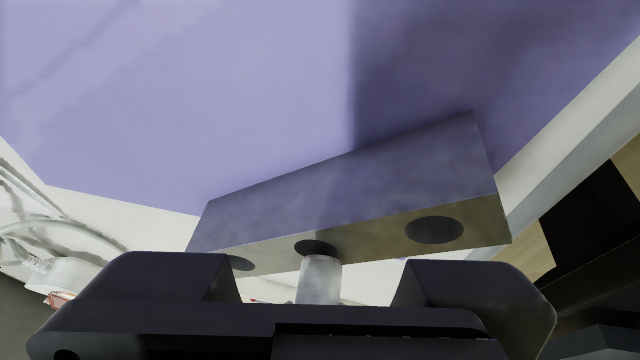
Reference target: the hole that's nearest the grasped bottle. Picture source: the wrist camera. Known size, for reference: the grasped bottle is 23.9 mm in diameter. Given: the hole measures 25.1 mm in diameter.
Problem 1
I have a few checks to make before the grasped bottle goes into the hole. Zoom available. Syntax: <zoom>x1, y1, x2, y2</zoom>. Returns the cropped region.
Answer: <zoom>260, 210, 370, 320</zoom>
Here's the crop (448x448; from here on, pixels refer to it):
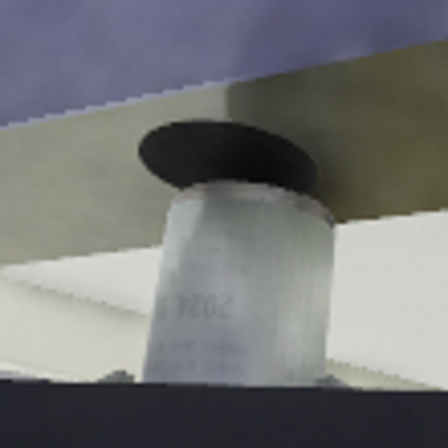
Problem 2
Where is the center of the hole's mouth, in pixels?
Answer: (227, 164)
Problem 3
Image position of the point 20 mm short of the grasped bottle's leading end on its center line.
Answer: (235, 353)
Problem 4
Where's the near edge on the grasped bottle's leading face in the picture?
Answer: (259, 179)
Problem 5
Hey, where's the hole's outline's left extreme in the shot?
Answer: (137, 149)
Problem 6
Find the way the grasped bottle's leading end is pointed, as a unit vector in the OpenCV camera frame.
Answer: [0.13, -0.83, 0.54]
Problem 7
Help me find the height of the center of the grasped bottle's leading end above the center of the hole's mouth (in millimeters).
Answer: 2 mm
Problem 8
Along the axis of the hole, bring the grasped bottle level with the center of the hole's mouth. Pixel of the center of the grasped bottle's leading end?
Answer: (256, 194)
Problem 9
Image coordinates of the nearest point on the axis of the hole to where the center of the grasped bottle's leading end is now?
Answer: (225, 176)
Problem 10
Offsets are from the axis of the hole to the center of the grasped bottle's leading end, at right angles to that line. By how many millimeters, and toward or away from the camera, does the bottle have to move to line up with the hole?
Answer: 8 mm toward the camera.
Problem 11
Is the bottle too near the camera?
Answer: No
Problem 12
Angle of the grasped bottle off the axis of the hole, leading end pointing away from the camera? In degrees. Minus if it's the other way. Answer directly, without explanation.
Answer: -6
